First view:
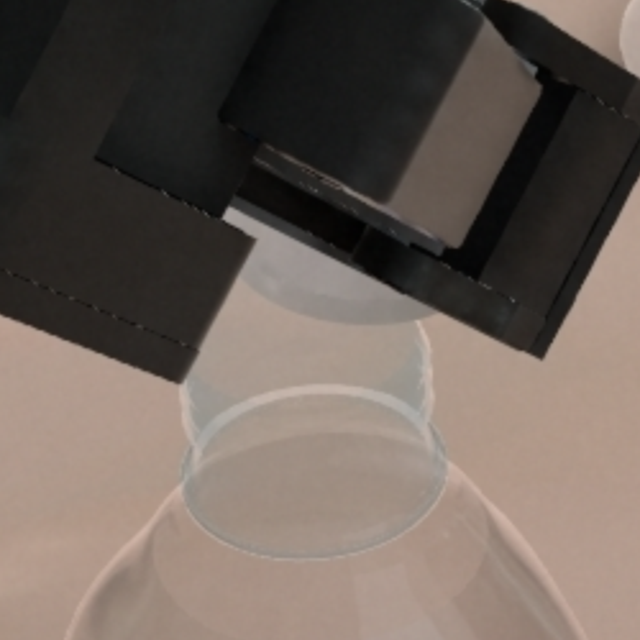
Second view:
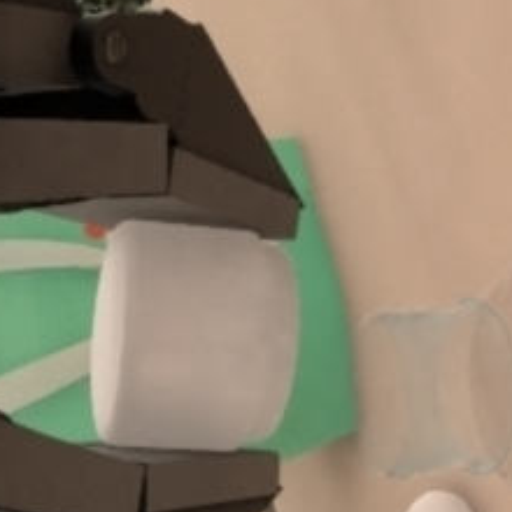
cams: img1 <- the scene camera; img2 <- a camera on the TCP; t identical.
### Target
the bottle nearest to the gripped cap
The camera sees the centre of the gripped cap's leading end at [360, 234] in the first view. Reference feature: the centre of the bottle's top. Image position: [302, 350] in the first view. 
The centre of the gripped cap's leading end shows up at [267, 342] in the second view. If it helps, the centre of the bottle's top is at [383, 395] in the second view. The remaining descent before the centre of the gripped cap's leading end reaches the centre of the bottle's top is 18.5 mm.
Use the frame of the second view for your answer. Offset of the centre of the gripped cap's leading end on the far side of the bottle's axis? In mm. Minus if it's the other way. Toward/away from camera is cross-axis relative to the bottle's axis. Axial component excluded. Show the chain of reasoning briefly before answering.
The second view: leading end at [267, 342], bottle at [383, 395]
The first view: leading end at [360, 234], bottle at [302, 350]
Let g be the gap along the axis, d the offset away from the second view's camera, and s the offset downward in the second view
s ≈ -9.3 mm
In the second view it looks 16.6 mm out along the axis: 0.92 g + 0.4 d + 0.01 s = 16.6
In the first view it looks 6.8 mm across the axis (right is positive): 0.63 d - 0.77 s = 6.8
Solving: g = 18.4 mm, d = -0.6 mm
Final answer: -0.6
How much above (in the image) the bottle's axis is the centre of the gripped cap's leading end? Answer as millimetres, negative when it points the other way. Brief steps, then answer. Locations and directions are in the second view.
Leading end at [267, 342], bottle at [383, 395]
Gap along the axis ≈ 18.5 mm
Pushed straight on, it lands at [380, 334]
Its miss has a component of 60.2 px up in the image
Scale that way ≈ 6.46 px/mm
Offset = 60.2 / 6.46 = 9.3 mm
Final answer: 9.3
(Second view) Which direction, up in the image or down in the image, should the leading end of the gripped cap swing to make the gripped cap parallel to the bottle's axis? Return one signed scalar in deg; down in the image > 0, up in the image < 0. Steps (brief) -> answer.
Leading end at [267, 342]
20 mm back along its center line: [136, 333]
If it were straight, that would be at [137, 353]
The difference has a component of 20.1 px up in the image
At about 7.11 px/mm, that's 20.1 / 7.11 = 2.8 mm
Its rear end leans asin(2.8 / 20) = 8° that way, so its leading end points down in the image
Final answer: -8
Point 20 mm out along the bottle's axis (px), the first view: [288, 193]
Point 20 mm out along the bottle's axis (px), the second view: [261, 406]
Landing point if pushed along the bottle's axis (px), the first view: [371, 380]
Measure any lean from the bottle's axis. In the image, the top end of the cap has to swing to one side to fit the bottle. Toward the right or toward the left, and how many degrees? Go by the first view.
Toward the left, 7°
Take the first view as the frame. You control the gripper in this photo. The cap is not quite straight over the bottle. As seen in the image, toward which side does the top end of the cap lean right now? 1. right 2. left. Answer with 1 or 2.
1
